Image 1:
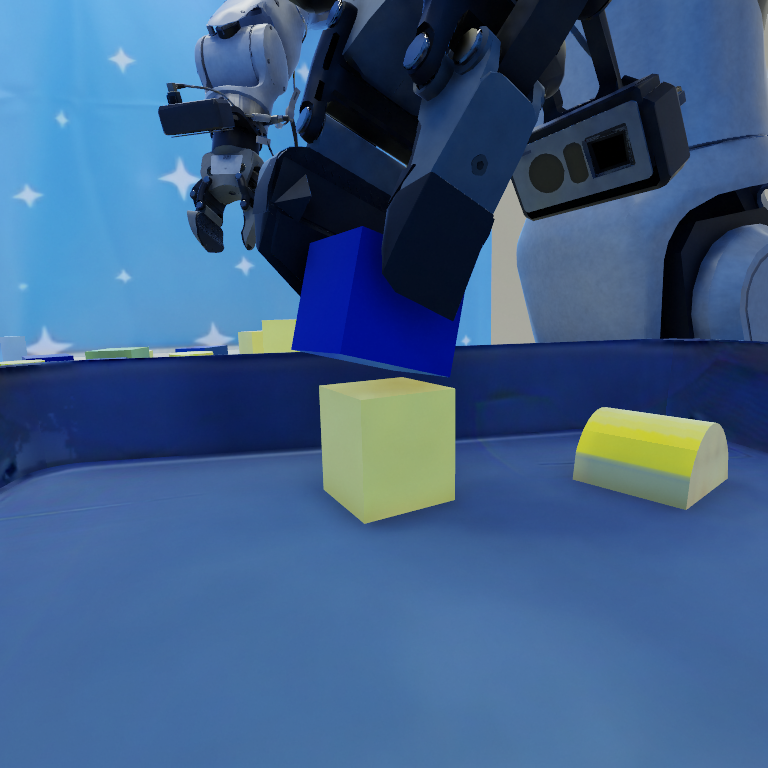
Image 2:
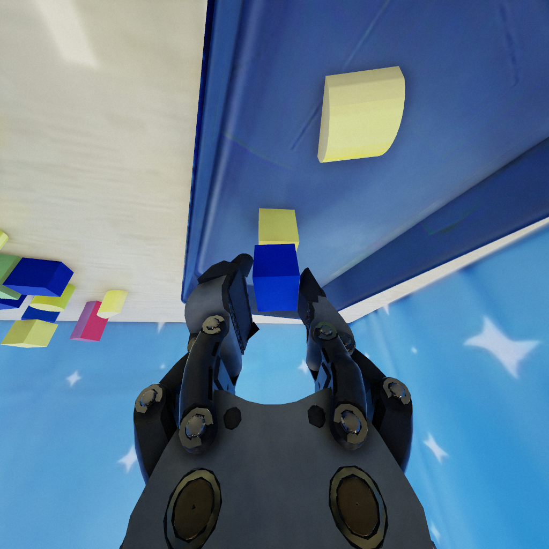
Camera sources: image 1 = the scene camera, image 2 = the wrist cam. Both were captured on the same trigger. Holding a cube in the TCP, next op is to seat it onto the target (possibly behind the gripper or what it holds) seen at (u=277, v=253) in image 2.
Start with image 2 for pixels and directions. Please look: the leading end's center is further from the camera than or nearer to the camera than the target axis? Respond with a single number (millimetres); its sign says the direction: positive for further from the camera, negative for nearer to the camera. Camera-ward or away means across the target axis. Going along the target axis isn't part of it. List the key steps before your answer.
Image 2: leading end at (275, 263), target at (277, 253)
Image 1: leading end at (370, 363), target at (384, 386)
Let g be the gap along the axis, d the offset away from image 2's camera, and s the offset to the right in image 2
s ≈ -2.2 mm
In image 2 it looks 7.1 mm out along the axis: 0.81 g + 0.58 d + 0.01 s = 7.1
In image 1 it looks -3.7 mm across the axis (right is positive): -0.81 d + 0.59 s = -3.7
Solving: g = 6.7 mm, d = 3.0 mm
Answer: 3.0
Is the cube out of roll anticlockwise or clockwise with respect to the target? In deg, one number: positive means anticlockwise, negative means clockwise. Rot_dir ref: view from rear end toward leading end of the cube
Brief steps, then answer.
Across its leading end, its midline runs from (257, 264) to (293, 262)
Matched to the target, that would run from (257, 262) to (293, 264)
So it's rolled about 6° anticlockwise
Answer: 6
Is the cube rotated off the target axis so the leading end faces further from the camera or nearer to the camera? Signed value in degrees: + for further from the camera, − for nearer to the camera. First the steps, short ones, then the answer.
If it were straight, the cube would be seen about 57° from end-on
It's seen about 43° from end-on
Its rear end leans 57 - 43 = 14° nearer to the camera, so its leading end points further from the camera
Answer: 14
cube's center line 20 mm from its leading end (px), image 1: (382, 292)
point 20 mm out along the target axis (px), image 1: (382, 313)
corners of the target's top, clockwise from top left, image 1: (317, 385), (402, 377), (456, 387), (360, 399)
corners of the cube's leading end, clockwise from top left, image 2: (254, 245), (294, 243), (292, 278), (259, 280)
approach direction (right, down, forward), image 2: [-0.04, -0.87, 0.49]
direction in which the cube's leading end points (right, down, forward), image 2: [-0.03, -0.72, 0.69]
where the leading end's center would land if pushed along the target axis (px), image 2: (274, 256)
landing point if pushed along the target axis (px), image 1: (370, 387)
